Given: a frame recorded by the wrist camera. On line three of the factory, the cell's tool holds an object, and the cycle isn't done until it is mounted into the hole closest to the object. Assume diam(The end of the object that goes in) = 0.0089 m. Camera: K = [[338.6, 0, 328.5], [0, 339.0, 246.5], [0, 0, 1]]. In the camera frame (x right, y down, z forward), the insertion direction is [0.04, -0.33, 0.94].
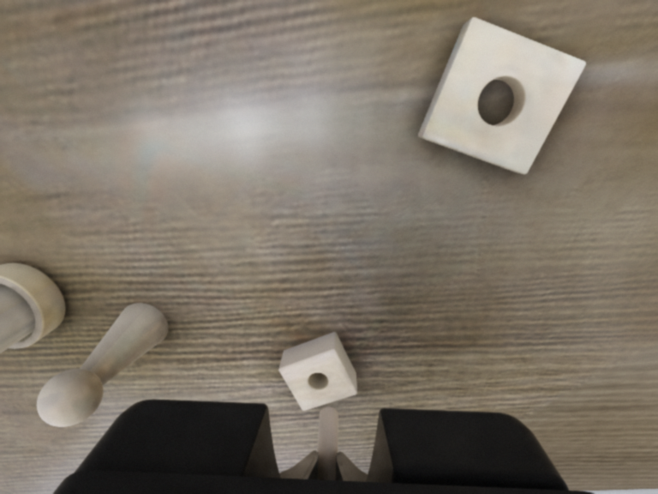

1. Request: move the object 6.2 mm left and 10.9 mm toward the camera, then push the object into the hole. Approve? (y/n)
Yes. It's already straight, so go ahead.

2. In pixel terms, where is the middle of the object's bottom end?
(328, 413)

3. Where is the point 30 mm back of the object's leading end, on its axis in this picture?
(326, 474)

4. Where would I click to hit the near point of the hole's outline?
(318, 373)

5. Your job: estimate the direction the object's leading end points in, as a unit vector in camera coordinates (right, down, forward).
[0.04, -0.35, 0.94]

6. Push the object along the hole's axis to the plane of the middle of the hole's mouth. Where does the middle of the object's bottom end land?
(329, 400)

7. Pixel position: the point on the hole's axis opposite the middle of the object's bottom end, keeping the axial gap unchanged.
(317, 393)

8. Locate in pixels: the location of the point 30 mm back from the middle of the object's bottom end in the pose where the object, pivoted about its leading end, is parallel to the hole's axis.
(326, 473)
